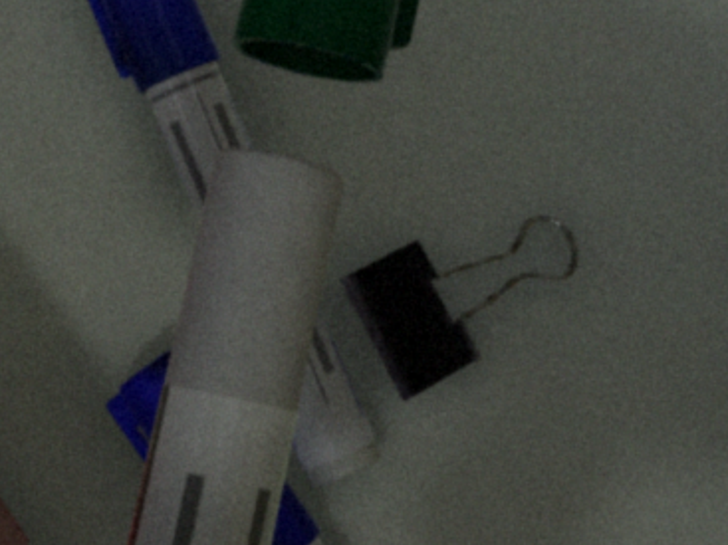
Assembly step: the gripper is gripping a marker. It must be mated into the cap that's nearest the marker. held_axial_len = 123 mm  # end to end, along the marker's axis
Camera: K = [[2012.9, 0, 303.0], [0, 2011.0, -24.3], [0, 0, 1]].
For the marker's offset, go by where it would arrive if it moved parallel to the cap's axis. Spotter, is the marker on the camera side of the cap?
Yes
